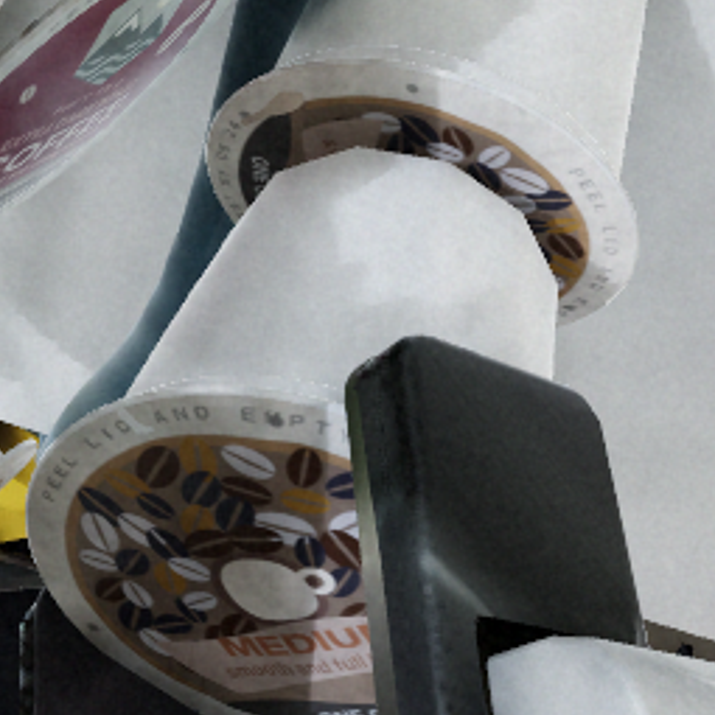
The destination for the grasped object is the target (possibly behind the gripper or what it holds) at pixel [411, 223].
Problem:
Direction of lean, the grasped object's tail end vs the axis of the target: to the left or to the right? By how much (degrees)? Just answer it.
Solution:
0 deg

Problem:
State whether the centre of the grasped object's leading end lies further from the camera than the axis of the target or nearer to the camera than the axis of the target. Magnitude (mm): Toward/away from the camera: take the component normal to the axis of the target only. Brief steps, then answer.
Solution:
Leading end at (390, 285), target at (411, 223)
Gap along the axis ≈ 8.5 mm
Pushed straight on, it lands at (410, 223)
Its miss has a component of 0.3 px further from the camera
Scale that way ≈ 4.82 px/mm
Offset = 0.3 / 4.82 = 0.1 mm
So: further, 0.1 mm

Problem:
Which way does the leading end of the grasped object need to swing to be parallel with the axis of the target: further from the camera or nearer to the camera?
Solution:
nearer
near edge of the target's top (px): (456, 87)
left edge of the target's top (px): (202, 156)
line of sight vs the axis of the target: 57 deg
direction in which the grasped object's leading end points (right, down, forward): [0.26, -0.70, 0.67]
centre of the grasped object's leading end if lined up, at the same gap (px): (391, 285)
